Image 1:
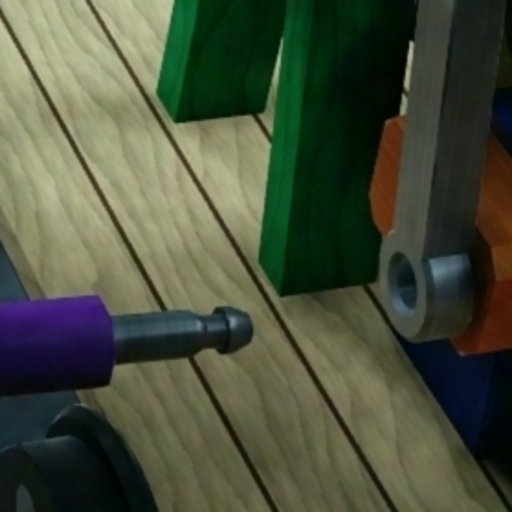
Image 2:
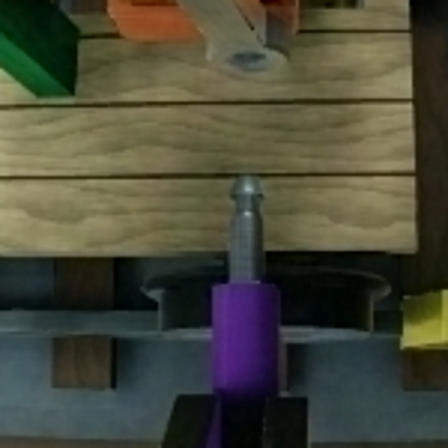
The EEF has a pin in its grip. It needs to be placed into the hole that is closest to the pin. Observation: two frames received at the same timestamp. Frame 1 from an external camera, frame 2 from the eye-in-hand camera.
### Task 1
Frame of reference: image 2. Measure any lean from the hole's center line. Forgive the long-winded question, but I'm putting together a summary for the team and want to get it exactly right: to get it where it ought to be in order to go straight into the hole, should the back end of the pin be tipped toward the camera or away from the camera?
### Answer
Away
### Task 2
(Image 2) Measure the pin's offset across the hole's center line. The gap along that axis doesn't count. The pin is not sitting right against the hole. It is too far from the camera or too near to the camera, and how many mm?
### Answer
Too far from the camera, by 3.1 mm.
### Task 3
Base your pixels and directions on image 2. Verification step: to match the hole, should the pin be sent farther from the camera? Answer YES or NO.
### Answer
NO
